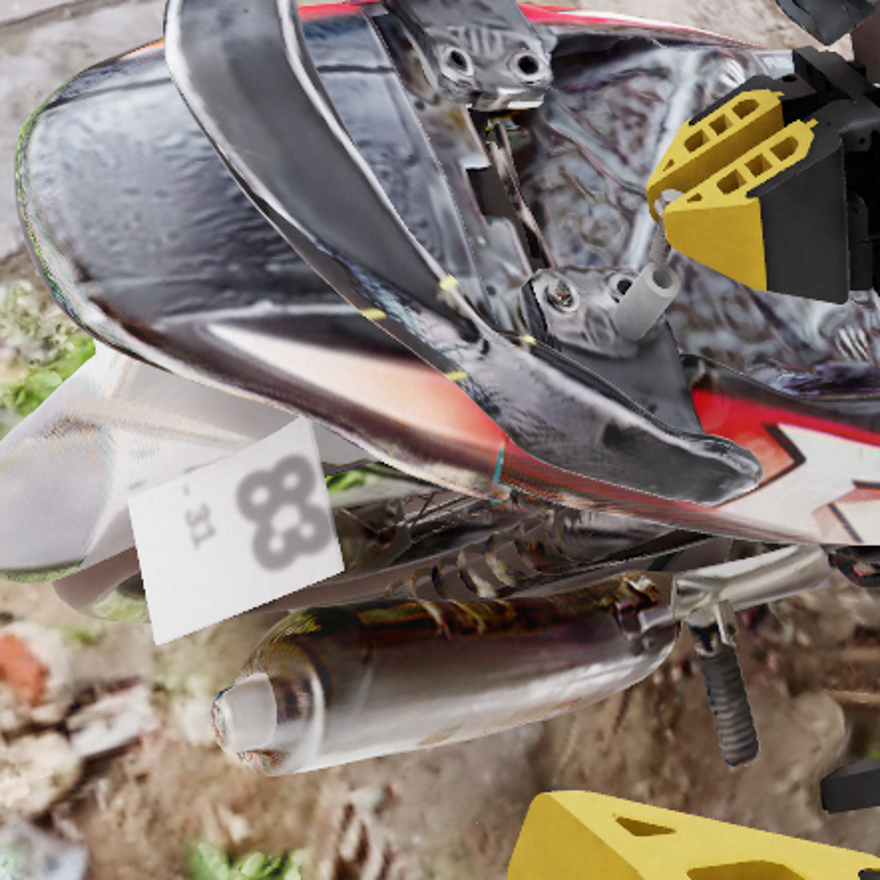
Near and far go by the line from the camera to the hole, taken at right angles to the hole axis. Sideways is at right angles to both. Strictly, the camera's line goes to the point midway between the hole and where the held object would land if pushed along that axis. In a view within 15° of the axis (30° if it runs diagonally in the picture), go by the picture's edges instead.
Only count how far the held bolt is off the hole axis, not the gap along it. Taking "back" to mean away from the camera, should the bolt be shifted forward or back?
forward
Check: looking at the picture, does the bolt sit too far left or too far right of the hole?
Too far left
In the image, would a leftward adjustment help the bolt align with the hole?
No
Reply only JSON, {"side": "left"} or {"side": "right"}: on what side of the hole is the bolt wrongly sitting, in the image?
{"side": "left"}
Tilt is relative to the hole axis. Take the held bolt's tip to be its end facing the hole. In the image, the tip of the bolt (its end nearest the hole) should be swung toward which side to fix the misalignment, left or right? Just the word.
left
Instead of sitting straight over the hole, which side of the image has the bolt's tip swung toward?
Right
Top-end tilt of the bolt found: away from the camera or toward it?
The top end is tilted 14° away from the camera.
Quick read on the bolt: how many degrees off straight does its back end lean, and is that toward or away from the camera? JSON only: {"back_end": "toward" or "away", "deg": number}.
{"back_end": "away", "deg": 14}
